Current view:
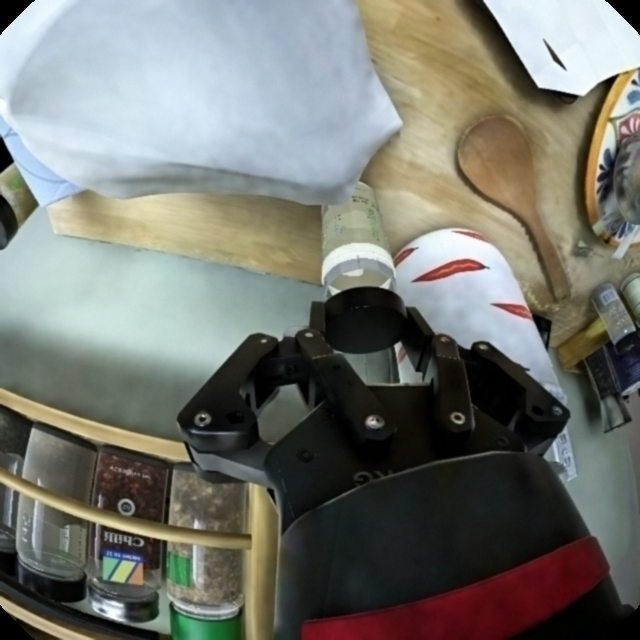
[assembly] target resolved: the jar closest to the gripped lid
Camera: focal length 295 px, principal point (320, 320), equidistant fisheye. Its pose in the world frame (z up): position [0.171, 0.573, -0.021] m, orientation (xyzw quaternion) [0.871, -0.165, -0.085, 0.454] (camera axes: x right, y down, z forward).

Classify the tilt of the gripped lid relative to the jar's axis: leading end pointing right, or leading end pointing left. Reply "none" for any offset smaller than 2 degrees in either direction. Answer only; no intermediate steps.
none
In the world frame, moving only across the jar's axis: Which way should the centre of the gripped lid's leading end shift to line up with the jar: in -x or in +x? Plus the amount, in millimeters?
+x, 1 mm
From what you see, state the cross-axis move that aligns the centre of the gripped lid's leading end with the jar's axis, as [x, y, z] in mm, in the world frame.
[0.6, 1.8, 0.0]
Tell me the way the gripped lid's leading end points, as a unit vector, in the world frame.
[-0.01, 0.00, -1.00]
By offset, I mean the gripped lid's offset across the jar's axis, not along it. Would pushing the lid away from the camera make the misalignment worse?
Yes
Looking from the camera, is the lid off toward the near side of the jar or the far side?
Far side
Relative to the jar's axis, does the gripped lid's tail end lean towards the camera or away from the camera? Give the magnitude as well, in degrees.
0 degrees
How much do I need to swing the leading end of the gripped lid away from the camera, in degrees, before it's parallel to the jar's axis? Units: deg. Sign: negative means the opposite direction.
0
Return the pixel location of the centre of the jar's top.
(360, 293)
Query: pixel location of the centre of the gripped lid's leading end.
(362, 314)
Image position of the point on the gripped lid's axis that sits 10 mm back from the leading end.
(364, 328)
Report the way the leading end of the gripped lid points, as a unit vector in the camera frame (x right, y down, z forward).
[-0.01, -0.82, 0.57]
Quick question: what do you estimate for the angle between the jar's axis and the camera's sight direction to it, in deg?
50 degrees
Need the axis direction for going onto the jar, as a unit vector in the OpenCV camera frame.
[0.00, -0.82, 0.57]
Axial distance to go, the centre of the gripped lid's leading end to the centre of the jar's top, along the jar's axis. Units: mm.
15 mm
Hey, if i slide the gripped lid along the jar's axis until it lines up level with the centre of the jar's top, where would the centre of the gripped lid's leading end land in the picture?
(360, 295)
